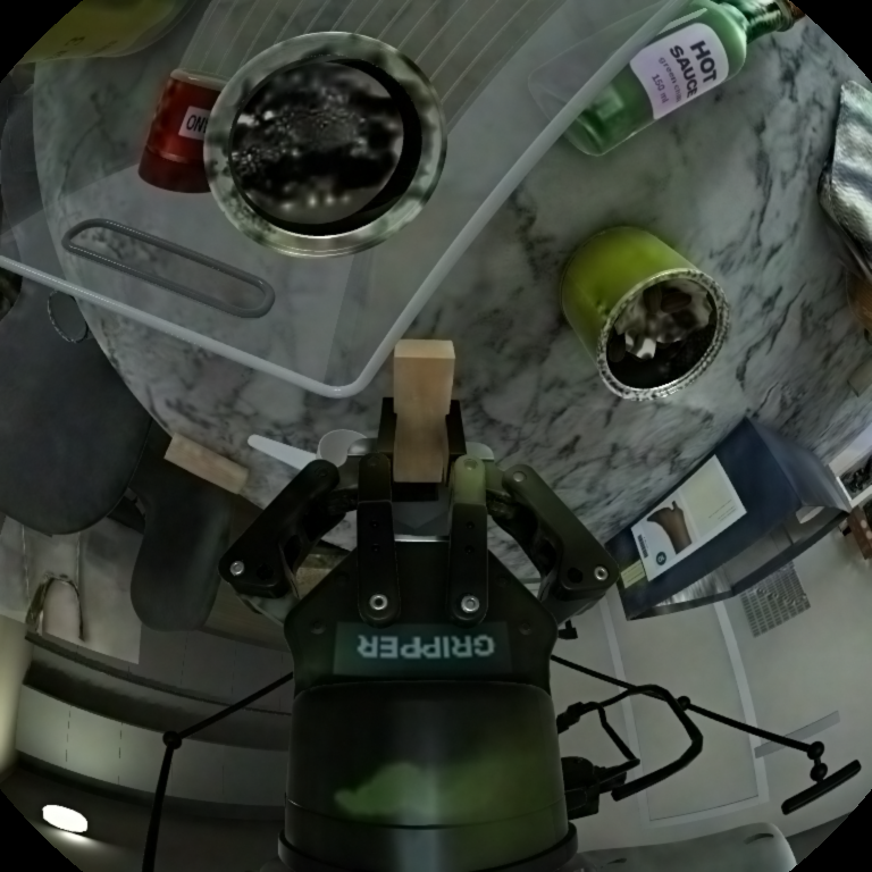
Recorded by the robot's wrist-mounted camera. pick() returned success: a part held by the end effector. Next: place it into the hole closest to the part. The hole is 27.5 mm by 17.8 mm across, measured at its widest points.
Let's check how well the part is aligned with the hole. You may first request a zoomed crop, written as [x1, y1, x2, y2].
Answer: [240, 280, 510, 550]
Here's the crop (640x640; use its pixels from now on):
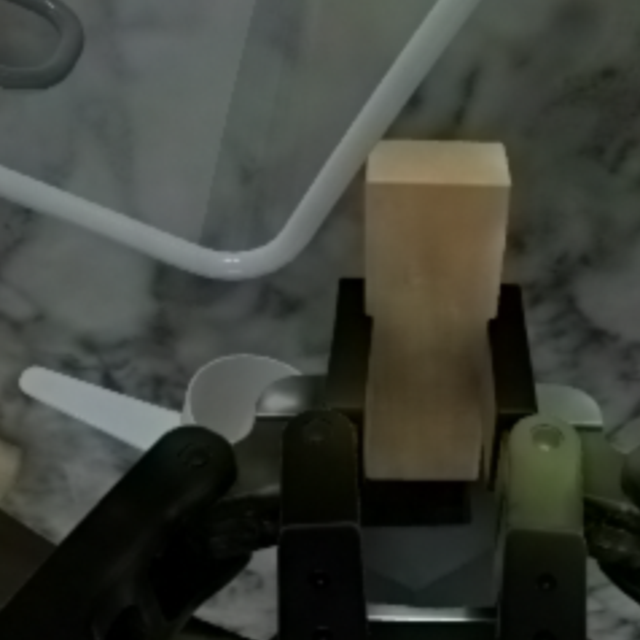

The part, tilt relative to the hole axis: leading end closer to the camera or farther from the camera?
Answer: closer

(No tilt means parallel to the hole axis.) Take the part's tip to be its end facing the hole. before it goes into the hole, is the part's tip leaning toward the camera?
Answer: yes

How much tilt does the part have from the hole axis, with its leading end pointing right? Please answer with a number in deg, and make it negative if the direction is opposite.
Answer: -1

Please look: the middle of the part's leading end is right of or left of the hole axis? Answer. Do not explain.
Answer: right

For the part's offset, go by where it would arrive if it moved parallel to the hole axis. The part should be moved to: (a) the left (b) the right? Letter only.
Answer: a

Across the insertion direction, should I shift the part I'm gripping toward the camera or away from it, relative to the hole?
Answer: I should shift it toward the camera.

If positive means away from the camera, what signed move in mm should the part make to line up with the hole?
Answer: -3 mm

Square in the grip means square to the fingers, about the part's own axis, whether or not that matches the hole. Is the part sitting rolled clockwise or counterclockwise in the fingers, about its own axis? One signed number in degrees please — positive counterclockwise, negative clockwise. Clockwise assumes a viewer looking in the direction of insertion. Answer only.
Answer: 1
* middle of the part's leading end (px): [421, 456]
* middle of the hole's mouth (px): [411, 494]
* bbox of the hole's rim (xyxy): [352, 462, 472, 527]
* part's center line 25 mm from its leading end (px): [425, 375]
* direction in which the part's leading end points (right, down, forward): [-0.07, 0.73, 0.68]
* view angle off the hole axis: 35°
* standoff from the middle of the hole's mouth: 11 mm
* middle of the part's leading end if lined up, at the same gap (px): [411, 465]
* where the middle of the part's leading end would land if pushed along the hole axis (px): [420, 484]
